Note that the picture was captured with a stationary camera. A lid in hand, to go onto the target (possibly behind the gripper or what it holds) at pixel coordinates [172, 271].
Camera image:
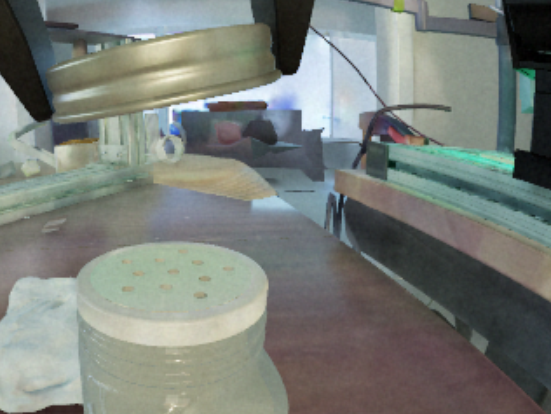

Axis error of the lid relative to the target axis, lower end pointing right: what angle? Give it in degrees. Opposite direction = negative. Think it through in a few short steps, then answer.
Lower end at [166, 94]
10 mm back along its center line: [155, 44]
If it were straight, that would be at [165, 44]
The difference has a component of 9.4 px left
At about 5.24 px/mm, that's 9.4 / 5.24 = 1.8 mm
Its top leans asin(1.8 / 10) = 10° that way, so its lower end points right
=> 10
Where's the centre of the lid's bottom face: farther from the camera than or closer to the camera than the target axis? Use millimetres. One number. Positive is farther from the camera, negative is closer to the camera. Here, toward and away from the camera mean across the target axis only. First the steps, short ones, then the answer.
Lower end at [166, 94], target at [172, 271]
Gap along the axis ≈ 34.9 mm
Pushed straight on, it lands at [170, 262]
Its miss has a component of 9.3 px farther from the camera
Scale that way ≈ 1.86 px/mm
Offset = 9.3 / 1.86 = 5.0 mm
=> 5.0
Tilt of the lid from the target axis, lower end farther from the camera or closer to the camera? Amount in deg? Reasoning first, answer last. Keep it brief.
Lower end at [166, 94]
10 mm back along its center line: [155, 44]
If it were straight, that would be at [165, 44]
The difference has a component of 1.1 px closer to the camera
At about 0.81 px/mm, that's 1.1 / 0.81 = 1.4 mm
Its top leans asin(1.4 / 10) = 8° that way, so its lower end points farther from the camera
=> Farther, 8°
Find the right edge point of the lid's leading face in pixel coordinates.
[278, 75]
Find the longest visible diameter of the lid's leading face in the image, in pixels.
233 px
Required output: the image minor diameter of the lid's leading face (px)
25 px
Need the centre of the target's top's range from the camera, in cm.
8.1 cm
